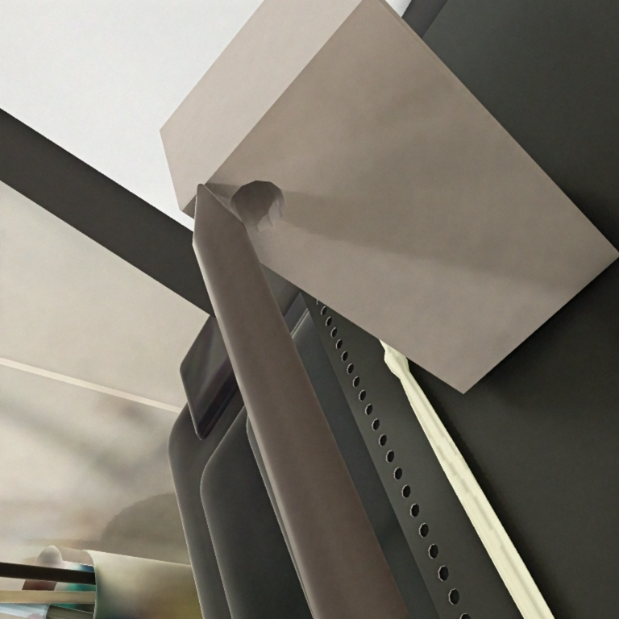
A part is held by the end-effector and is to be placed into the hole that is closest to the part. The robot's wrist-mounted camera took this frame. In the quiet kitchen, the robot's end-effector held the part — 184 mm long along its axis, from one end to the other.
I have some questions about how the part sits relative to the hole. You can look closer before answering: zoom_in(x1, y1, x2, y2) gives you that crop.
zoom_in(100, 80, 370, 350)
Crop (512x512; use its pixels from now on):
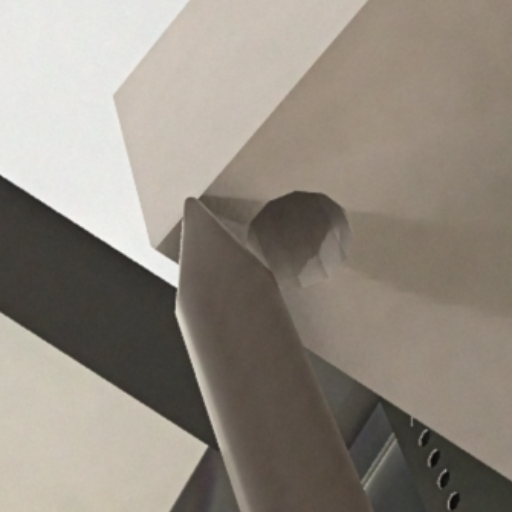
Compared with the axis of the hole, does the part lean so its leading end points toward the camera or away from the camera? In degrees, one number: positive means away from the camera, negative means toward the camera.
-6.9
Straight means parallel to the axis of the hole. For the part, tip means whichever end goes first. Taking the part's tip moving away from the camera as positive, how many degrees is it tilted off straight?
-6.9°
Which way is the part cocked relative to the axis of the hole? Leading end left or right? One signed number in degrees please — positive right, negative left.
-1.2
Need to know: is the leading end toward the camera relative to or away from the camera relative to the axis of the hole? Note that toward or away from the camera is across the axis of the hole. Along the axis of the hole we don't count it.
Toward
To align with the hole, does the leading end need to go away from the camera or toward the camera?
Away
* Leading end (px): x=190, y=200
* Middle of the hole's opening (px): x=299, y=240
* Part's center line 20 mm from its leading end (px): x=244, y=343
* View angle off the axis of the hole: 30.7°
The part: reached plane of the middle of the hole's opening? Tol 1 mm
Yes
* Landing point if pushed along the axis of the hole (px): x=189, y=197
